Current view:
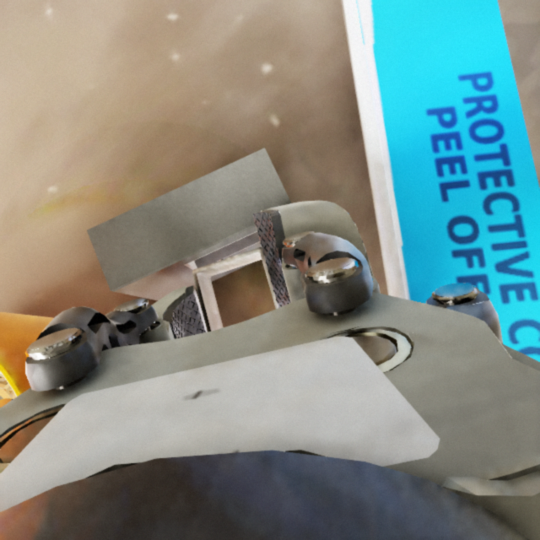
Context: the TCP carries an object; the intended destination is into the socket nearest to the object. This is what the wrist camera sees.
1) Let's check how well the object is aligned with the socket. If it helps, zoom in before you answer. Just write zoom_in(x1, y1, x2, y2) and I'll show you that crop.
zoom_in(160, 180, 320, 340)
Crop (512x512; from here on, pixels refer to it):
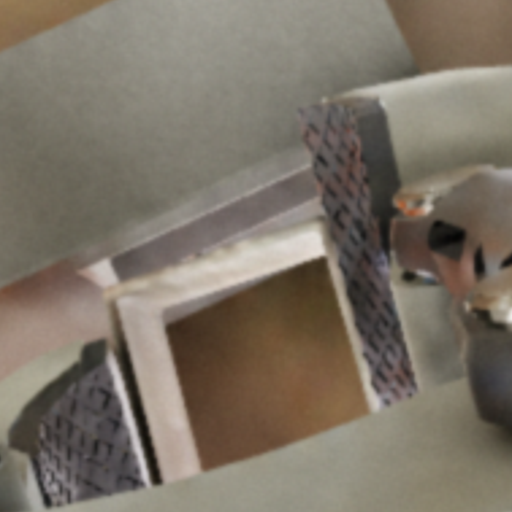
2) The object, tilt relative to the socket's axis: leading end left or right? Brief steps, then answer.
Leading end at (231, 259)
20 mm back along its center line: (282, 438)
If it were straight, that would be at (307, 429)
The difference has a component of 26.7 px left
At about 9.53 px/mm, that's 26.7 / 9.53 = 2.8 mm
Its tail end leans asin(2.8 / 20) = 8° that way, so its leading end points right
Answer: right
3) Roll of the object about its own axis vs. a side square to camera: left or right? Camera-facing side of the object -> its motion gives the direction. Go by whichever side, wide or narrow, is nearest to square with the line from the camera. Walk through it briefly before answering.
Across its leading end, its midline runs from (124, 295) to (341, 223)
Square to the camera, that would run from (117, 291) to (343, 228)
So it's rolled about 14° left
Answer: left
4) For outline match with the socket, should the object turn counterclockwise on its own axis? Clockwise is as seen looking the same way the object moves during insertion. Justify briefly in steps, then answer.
Across its leading end, its midline runs from (124, 295) to (341, 223)
Matched to the socket, that would run from (119, 293) to (343, 225)
So it's rolled about 8° counterclockwise
Answer: no
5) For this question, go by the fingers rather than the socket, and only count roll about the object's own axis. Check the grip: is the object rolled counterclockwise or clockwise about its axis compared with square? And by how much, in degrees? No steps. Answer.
10° counterclockwise
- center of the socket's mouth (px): (216, 227)
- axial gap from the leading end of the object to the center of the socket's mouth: 4.0 mm
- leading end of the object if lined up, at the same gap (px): (231, 260)
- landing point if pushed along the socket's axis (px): (216, 227)
